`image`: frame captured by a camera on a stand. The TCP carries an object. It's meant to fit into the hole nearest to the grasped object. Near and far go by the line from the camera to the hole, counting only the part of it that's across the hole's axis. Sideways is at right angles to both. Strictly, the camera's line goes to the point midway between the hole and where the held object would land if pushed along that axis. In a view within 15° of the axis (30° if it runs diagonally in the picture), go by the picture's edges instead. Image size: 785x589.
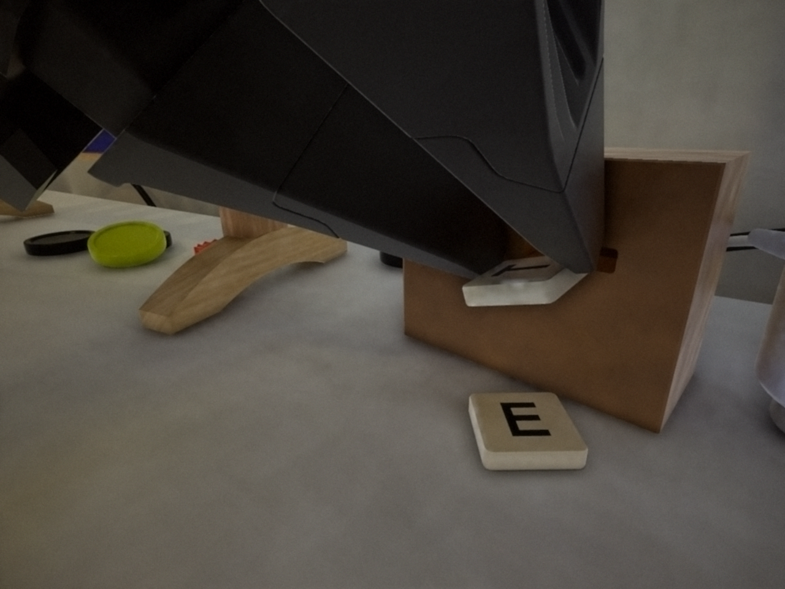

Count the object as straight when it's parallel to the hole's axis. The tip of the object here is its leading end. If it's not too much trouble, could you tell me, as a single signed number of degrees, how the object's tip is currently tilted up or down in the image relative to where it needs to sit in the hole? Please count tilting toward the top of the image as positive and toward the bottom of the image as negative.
+3°
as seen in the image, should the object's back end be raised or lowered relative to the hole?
it should be raised.
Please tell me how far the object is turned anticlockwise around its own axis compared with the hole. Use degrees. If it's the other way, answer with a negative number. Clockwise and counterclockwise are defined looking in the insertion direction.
17
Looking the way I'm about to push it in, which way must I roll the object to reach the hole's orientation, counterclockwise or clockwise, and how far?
Clockwise, 17°.
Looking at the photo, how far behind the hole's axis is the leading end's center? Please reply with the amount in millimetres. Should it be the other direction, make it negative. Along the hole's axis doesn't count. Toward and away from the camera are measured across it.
5.0
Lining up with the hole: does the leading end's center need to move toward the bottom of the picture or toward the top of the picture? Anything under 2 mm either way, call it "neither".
neither
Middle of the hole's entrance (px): (567, 253)
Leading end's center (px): (545, 265)
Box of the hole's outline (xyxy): [523, 233, 618, 274]
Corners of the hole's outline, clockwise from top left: (525, 233), (618, 249), (614, 274), (523, 256)
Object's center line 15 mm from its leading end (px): (513, 287)
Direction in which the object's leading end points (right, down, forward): [0.66, -0.34, 0.67]
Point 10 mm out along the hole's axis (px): (546, 263)
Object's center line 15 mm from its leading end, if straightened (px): (511, 283)
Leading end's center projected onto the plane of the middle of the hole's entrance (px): (548, 264)
